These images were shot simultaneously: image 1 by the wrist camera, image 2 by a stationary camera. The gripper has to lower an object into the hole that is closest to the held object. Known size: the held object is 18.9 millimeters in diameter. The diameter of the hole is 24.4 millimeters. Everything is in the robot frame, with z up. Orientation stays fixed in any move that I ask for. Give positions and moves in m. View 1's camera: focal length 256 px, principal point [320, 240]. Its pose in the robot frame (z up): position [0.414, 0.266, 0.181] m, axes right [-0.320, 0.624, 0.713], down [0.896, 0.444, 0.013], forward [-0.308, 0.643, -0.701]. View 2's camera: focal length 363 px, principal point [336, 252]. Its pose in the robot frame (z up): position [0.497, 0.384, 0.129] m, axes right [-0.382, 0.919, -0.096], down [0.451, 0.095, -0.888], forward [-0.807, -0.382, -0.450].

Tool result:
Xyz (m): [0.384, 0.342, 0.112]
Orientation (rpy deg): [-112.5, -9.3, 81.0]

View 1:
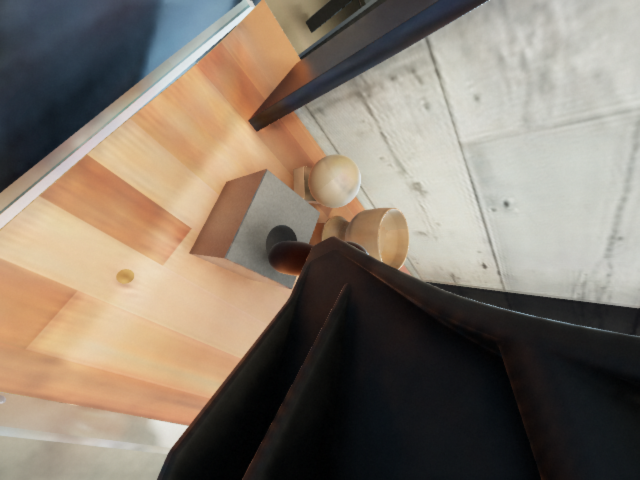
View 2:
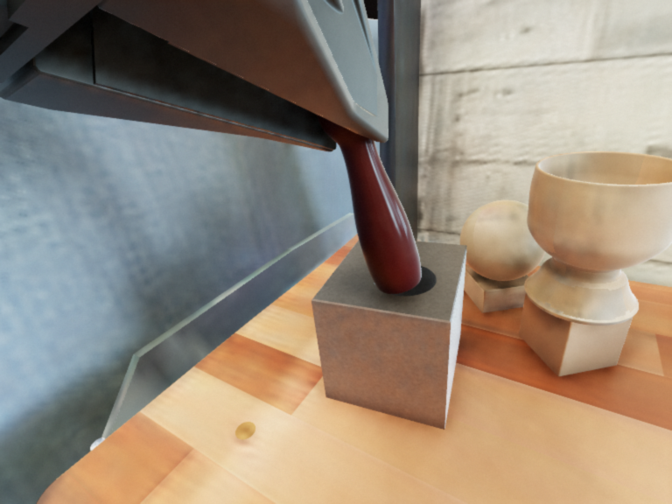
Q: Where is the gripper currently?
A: [0.384, 0.342, 0.112]
